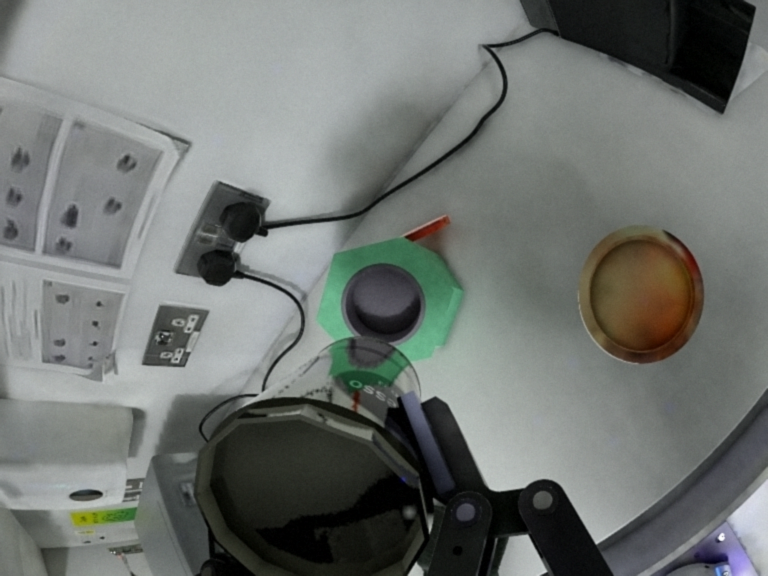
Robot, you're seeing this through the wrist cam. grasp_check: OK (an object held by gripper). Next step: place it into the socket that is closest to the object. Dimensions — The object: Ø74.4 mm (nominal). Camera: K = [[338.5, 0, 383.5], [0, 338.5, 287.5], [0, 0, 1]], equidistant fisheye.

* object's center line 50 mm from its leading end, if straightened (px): (343, 432)

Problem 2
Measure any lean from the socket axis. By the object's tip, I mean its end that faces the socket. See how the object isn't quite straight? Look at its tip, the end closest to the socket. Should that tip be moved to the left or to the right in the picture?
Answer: Right

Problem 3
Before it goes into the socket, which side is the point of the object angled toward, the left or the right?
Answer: It's angled toward the left.

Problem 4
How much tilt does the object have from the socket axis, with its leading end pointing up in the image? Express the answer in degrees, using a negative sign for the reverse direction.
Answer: -6.3

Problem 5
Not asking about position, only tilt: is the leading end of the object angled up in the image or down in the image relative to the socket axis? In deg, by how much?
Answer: down, 6.3°

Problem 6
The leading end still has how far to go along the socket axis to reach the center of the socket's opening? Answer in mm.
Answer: Unclear when looking along the axis: about 130 to 166 mm. A side view would help.
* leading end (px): (361, 393)

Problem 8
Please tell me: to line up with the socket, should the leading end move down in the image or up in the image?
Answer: up

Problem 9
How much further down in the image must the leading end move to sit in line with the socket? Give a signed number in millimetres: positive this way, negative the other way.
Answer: -34.0

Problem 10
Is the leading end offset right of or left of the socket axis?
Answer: right

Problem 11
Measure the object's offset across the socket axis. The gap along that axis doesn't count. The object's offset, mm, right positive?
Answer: 4.3 mm
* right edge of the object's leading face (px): (420, 395)
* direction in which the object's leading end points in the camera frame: [0.06, 0.01, 1.00]
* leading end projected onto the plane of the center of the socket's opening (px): (386, 338)
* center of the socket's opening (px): (382, 306)
